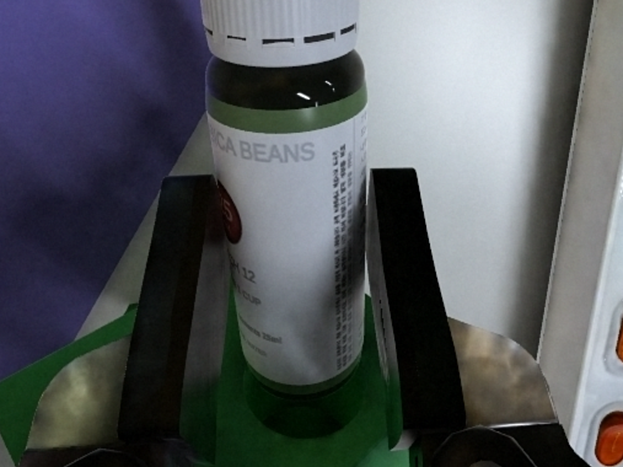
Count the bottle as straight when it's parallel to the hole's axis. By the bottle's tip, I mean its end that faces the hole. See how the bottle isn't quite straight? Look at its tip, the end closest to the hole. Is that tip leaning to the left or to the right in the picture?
Right
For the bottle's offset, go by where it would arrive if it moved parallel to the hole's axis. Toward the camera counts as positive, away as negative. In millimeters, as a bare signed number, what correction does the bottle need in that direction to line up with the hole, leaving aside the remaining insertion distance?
2
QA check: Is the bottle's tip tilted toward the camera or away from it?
The tip is tilted 2° toward the camera.
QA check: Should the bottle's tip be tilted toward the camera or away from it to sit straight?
The tip should be tilted 2° away from the camera.
